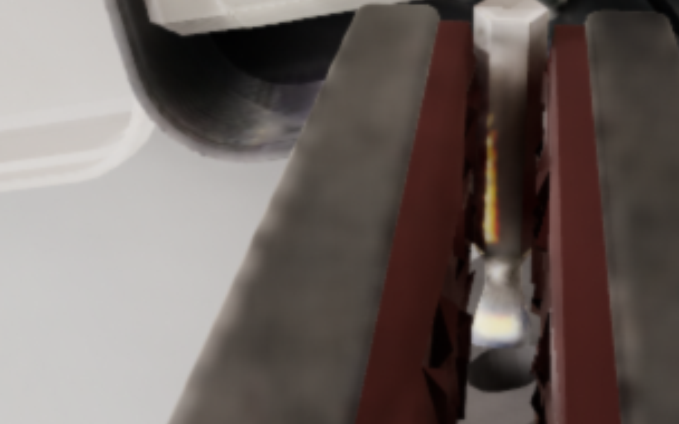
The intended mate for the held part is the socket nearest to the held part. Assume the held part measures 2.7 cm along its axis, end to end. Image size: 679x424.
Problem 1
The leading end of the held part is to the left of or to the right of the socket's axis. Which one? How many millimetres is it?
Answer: 0.0 mm
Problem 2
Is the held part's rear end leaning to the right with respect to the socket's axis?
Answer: Yes
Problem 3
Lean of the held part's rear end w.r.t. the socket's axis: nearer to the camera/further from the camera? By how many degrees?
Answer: 14 degrees nearer
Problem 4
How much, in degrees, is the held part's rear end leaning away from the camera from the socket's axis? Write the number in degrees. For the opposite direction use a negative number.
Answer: -14
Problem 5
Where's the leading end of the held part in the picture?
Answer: (501, 344)
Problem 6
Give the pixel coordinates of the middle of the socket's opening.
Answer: (506, 367)
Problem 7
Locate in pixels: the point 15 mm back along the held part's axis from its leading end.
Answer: (506, 173)
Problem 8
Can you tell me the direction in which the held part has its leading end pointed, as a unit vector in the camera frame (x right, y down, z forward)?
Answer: [-0.02, 0.88, 0.47]
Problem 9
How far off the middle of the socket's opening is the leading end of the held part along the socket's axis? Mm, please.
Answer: 1.8 mm
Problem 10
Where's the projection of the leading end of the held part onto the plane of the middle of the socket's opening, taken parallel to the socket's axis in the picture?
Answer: (506, 366)
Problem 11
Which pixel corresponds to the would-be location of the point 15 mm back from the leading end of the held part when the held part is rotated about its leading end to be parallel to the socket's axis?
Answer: (461, 155)
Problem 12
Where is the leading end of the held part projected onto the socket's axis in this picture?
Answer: (502, 345)
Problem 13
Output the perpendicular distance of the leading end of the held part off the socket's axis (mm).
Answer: 0.1
